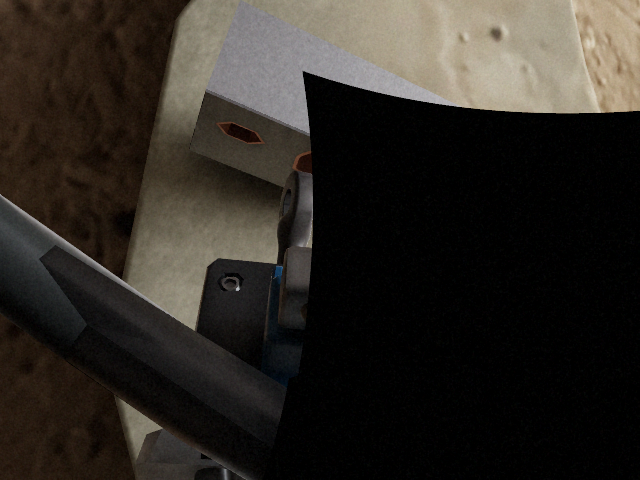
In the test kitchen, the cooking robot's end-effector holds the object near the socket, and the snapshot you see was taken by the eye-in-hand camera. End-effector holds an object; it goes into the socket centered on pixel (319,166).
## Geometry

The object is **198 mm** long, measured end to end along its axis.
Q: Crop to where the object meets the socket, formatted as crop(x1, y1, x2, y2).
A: crop(250, 70, 420, 240)
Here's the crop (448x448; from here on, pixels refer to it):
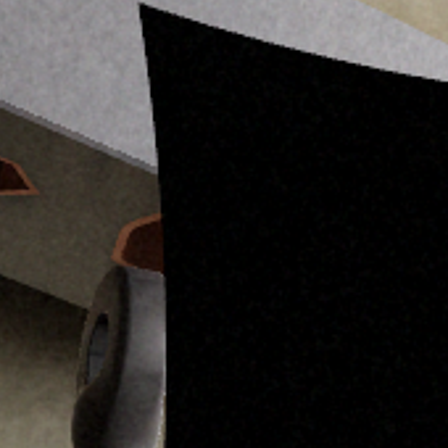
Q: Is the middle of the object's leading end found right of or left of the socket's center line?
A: Left
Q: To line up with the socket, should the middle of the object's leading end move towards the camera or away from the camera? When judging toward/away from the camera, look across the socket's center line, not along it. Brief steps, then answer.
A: Leading end at (134, 269), socket at (182, 253)
Gap along the axis ≈ 6.4 mm
Pushed straight in, it lands at (153, 215)
Its miss has a component of 26.4 px towards the camera
Scale that way ≈ 2.79 px/mm
Offset = 26.4 / 2.79 = 9.5 mm
Answer: Away
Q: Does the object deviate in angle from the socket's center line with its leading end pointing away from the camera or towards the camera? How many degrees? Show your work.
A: If it were straight, the object would be seen about 74° from end-on
It's seen about 78° from end-on
Its rear end leans 78 - 74 = 4° away from the camera, so its leading end points towards the camera
Answer: Towards, 4 degrees
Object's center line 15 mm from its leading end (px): (120, 407)
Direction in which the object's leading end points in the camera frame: [0.10, -0.99, 0.09]
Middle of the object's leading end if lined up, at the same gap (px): (165, 304)
